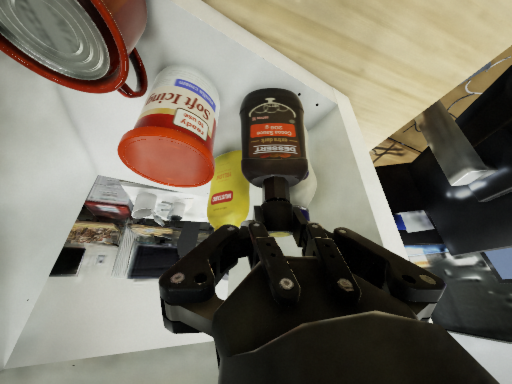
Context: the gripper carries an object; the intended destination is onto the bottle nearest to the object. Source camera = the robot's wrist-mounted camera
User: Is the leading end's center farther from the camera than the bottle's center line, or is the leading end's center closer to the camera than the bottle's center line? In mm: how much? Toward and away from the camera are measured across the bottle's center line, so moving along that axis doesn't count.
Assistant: Can't tell exactly from this view: probably between 1.0 mm farther and 12.0 mm farther. A closer look or another angle would help.
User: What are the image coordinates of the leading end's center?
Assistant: (276, 207)
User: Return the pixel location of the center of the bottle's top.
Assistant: (276, 203)
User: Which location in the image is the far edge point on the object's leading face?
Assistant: (276, 212)
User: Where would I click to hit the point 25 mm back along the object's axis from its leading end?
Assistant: (277, 233)
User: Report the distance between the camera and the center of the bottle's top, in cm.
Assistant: 17.0 cm
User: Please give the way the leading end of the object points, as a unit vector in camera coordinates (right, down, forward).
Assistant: [0.00, -0.90, 0.44]
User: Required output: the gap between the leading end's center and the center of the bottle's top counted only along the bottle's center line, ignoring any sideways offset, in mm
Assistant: 2.4 mm
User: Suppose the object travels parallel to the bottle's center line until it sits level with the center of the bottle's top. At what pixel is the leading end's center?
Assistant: (275, 204)
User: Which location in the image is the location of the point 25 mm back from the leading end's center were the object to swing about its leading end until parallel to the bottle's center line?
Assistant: (277, 232)
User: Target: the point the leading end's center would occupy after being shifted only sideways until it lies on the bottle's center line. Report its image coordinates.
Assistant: (276, 205)
